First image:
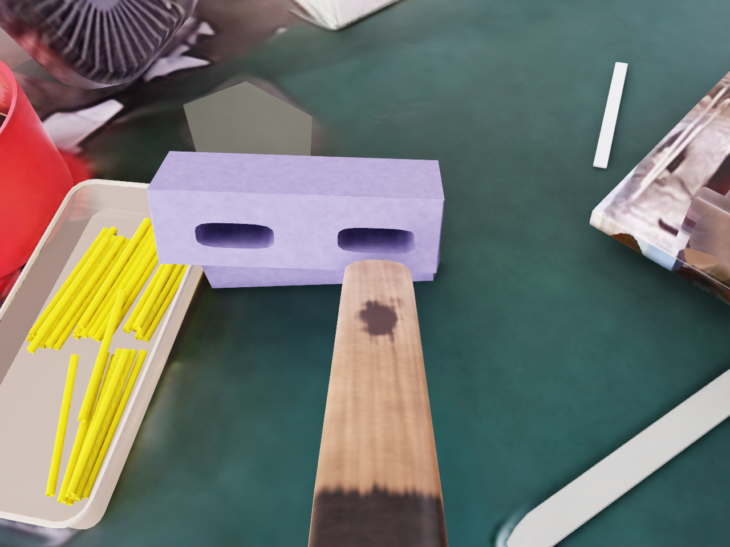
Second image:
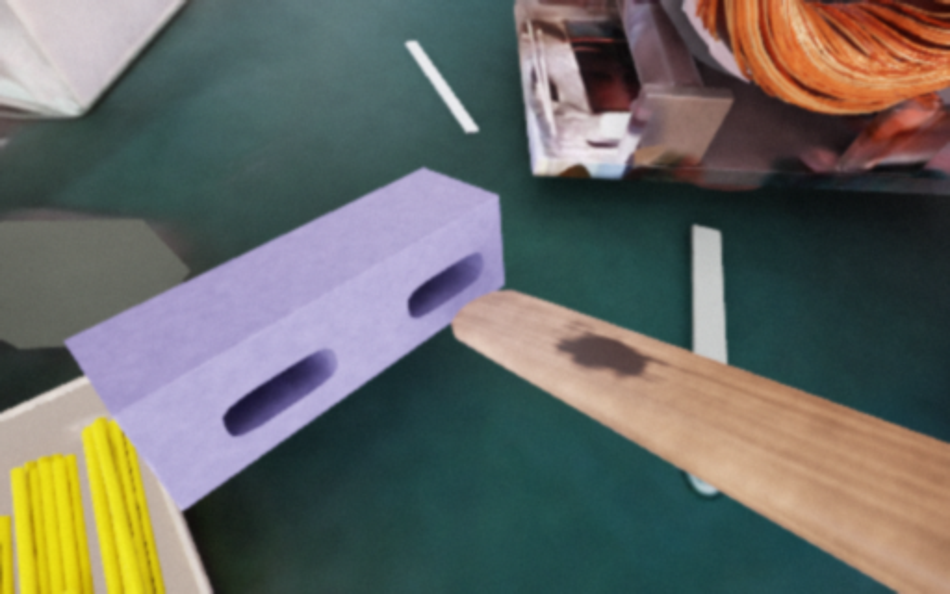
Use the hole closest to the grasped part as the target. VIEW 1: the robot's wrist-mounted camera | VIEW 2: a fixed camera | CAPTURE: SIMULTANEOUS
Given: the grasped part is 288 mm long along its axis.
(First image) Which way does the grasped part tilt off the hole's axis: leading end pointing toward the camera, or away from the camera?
Away

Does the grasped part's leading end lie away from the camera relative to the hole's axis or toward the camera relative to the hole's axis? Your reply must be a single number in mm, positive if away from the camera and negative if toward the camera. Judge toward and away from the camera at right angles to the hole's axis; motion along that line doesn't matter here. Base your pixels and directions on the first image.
4.2

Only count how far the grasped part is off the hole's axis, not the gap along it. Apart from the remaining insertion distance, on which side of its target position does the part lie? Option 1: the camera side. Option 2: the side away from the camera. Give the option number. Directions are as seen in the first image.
2
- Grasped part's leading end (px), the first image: (377, 261)
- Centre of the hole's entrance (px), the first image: (376, 240)
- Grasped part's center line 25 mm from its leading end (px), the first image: (377, 299)
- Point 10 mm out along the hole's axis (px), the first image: (376, 256)
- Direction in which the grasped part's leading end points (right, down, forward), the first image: [0.02, -0.48, 0.88]
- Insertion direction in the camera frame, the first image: [0.02, -0.56, 0.83]
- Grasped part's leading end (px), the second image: (469, 305)
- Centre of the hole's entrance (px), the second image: (447, 284)
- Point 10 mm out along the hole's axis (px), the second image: (474, 298)
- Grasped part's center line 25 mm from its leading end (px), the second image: (543, 339)
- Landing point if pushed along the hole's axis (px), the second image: (451, 295)
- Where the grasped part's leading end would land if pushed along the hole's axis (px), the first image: (377, 251)

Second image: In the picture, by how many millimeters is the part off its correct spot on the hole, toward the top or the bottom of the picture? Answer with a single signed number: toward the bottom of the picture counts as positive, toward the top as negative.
+2.2 mm
